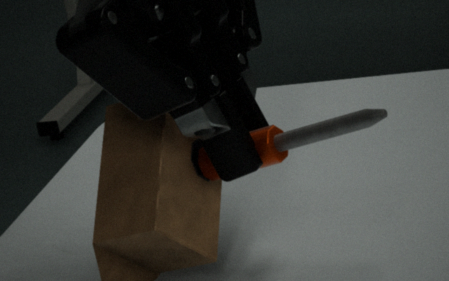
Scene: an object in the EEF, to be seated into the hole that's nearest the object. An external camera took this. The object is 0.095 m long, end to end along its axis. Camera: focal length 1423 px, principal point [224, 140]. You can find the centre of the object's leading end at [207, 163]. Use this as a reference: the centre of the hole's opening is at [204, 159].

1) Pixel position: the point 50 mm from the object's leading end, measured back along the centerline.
[297, 137]
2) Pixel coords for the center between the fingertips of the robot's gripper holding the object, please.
[251, 165]
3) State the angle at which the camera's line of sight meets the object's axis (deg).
55°
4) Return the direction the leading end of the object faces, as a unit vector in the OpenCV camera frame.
[-0.79, 0.23, 0.57]
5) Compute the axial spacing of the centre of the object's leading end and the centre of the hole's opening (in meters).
0.0022 m
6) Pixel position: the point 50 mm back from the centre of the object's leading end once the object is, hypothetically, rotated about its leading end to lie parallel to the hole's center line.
[299, 141]
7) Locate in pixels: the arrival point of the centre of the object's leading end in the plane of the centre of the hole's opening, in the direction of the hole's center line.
[203, 164]
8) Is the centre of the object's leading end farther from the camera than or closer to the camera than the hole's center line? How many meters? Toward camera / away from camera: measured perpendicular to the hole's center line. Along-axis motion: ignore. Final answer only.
closer, 0.0011 m
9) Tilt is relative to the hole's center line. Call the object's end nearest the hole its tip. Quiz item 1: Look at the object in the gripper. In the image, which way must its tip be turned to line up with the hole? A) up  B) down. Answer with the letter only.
A
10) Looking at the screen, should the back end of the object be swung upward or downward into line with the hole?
downward
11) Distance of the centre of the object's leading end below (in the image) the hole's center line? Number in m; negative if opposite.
0.0022
